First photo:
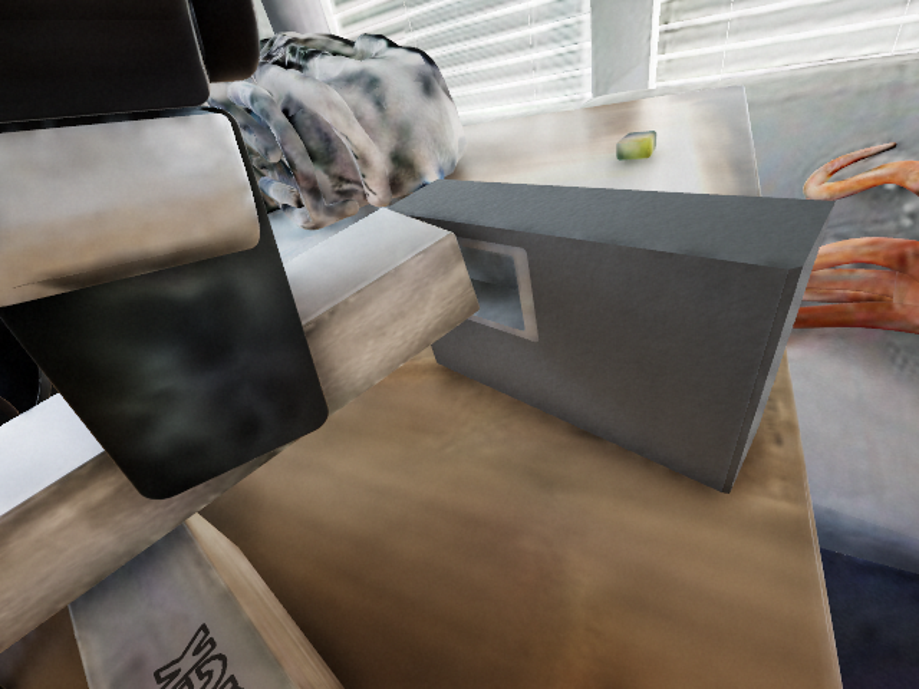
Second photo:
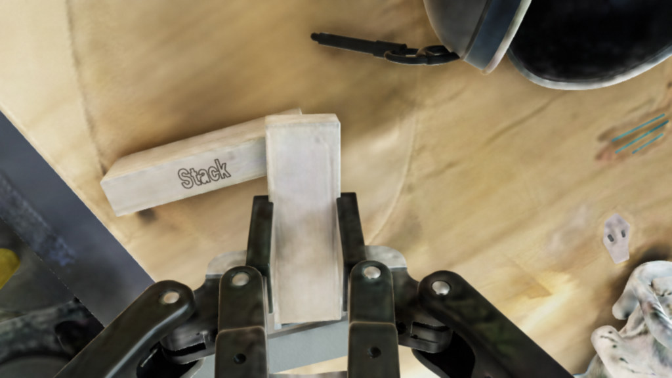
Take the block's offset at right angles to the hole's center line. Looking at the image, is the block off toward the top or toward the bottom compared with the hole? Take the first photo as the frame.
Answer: It's off toward the top of the image.
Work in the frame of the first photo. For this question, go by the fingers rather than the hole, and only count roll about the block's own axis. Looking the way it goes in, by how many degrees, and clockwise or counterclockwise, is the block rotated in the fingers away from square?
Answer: It's rotated 3° counterclockwise away from square.
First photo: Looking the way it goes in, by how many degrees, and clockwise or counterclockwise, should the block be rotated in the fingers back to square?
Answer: It should be rotated 3° clockwise back to square.
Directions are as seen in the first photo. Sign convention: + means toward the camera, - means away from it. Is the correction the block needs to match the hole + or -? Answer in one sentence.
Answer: The correction is -.
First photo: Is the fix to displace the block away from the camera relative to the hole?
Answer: Yes
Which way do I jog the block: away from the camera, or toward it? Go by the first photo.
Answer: away
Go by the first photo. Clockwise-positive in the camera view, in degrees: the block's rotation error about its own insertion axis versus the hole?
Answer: -2°
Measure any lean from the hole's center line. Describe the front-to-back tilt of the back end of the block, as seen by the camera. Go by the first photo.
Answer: Leaning away from the camera
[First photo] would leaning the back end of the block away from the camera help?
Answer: no
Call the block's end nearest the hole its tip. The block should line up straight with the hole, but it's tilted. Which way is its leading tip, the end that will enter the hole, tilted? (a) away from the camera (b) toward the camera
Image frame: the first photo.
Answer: b
